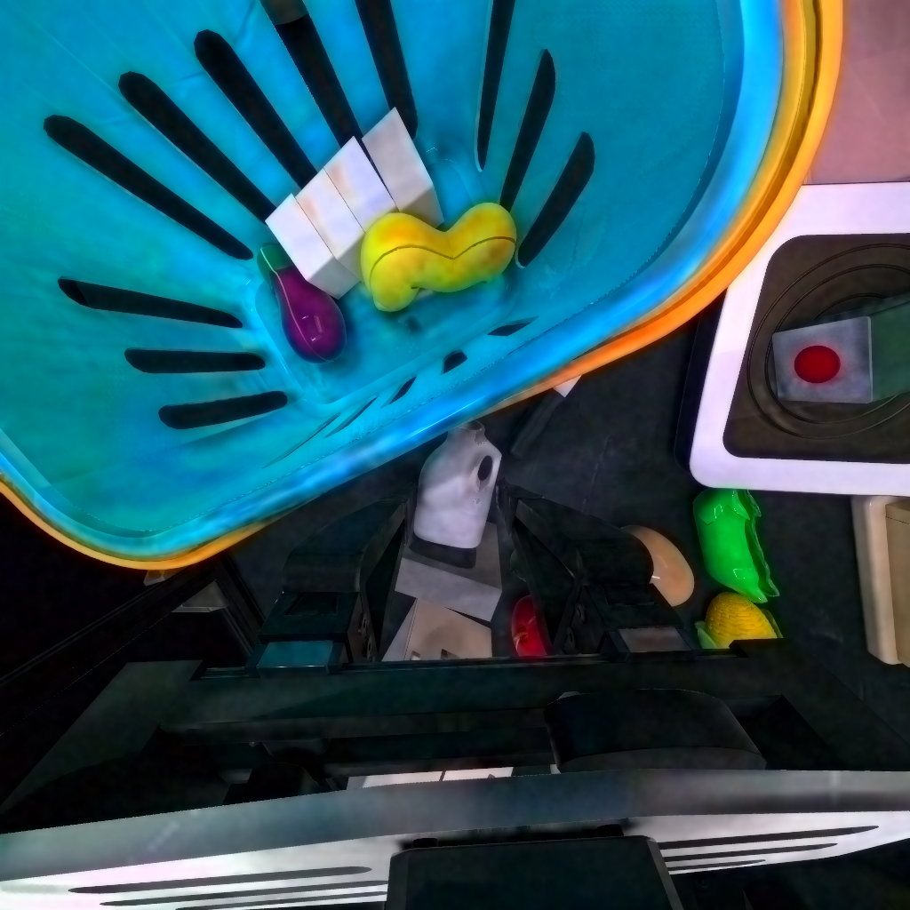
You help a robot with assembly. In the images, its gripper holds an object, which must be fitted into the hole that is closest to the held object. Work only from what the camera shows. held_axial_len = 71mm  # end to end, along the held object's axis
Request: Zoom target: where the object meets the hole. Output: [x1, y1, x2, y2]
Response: [330, 350, 580, 600]
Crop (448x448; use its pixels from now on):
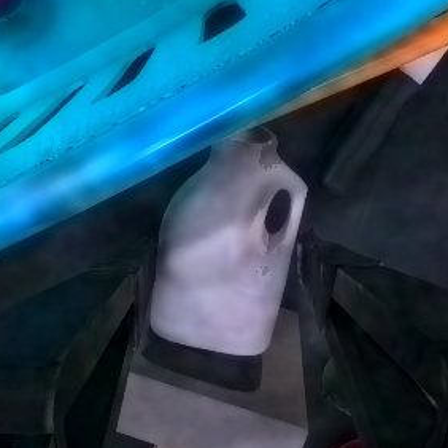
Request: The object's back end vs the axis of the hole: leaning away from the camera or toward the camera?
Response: toward
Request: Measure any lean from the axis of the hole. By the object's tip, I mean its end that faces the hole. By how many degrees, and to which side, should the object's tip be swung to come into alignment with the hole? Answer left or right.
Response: 5 degrees, left
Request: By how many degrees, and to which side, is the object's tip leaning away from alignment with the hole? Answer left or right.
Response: 5 degrees, right
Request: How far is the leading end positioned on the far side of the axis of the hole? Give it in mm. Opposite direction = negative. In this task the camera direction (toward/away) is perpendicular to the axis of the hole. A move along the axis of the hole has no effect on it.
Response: 0
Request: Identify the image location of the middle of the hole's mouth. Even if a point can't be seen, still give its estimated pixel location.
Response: [203, 351]
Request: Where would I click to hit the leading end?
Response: [211, 321]
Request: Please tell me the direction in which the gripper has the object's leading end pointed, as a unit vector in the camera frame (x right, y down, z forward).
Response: [-0.15, 0.88, 0.46]
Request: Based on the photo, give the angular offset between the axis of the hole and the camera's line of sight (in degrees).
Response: 57
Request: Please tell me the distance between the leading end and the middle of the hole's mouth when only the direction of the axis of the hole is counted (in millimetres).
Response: 13
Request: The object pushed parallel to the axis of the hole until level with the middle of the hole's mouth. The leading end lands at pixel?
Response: [202, 351]
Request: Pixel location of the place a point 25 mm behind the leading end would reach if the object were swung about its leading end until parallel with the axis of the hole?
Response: [231, 257]
